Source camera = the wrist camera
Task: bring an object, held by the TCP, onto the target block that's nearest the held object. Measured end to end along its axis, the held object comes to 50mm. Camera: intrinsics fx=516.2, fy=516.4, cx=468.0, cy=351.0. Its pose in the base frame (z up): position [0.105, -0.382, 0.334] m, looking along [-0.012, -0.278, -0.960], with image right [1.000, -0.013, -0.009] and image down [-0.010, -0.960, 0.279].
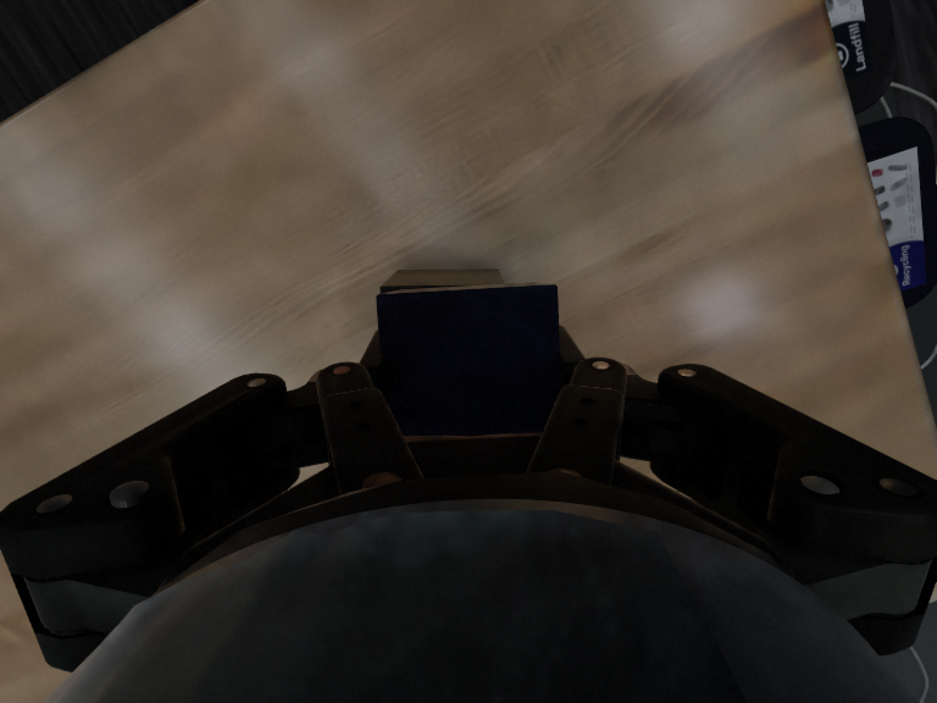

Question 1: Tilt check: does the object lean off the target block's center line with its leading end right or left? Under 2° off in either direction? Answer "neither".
neither
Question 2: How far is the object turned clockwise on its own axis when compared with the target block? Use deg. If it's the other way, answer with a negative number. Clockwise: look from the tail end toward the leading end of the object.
-3
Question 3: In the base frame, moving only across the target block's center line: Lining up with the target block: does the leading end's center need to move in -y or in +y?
-y
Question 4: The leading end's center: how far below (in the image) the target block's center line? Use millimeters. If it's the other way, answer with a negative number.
-21
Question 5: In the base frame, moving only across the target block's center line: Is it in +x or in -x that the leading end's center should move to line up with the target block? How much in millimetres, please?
-x, 15 mm
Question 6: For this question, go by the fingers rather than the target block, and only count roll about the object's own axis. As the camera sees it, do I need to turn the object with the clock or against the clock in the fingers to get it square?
with
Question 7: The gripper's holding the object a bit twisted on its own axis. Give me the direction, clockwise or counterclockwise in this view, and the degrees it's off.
Counterclockwise, 2°
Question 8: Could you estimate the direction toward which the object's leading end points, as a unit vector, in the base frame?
[-0.01, -0.13, -0.99]
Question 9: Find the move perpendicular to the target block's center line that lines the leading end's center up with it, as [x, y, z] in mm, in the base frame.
[-14.8, -20.3, 0.0]
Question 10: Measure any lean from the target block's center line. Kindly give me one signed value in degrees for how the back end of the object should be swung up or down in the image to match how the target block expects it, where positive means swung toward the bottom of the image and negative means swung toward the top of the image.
+8°
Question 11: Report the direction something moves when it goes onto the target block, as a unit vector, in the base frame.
[0.00, 0.00, -1.00]
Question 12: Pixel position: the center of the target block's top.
[444, 346]
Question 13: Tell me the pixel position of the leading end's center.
[470, 352]
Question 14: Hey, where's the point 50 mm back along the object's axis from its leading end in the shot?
[471, 379]
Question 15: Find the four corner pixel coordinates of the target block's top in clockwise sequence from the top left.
[378, 286], [506, 284], [505, 403], [386, 404]
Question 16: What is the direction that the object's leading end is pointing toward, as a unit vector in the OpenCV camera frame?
[0.00, -0.15, 0.99]
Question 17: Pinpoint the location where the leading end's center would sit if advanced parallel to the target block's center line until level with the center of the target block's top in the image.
[471, 309]
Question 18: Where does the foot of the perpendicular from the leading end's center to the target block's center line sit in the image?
[432, 403]
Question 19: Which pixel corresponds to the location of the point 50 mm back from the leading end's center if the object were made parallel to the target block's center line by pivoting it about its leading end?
[469, 402]
